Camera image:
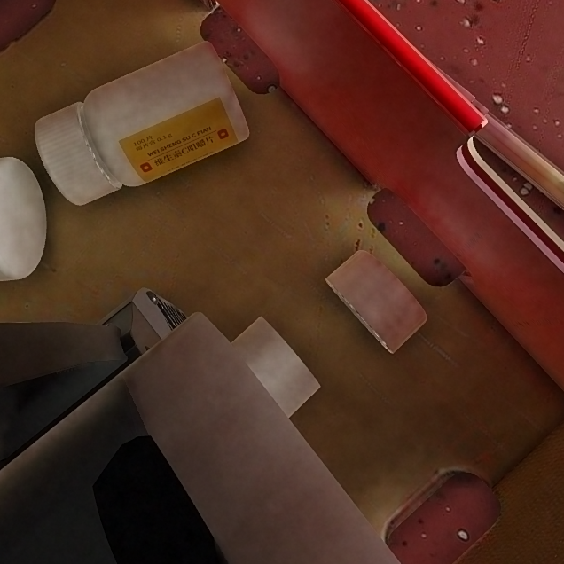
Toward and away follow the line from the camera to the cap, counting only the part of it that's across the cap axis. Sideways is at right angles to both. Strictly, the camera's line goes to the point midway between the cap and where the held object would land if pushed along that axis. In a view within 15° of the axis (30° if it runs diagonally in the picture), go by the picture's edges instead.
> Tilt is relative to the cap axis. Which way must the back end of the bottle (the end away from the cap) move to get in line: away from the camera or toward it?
Away from the camera
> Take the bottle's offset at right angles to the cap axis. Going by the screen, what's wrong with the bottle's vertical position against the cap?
It's high
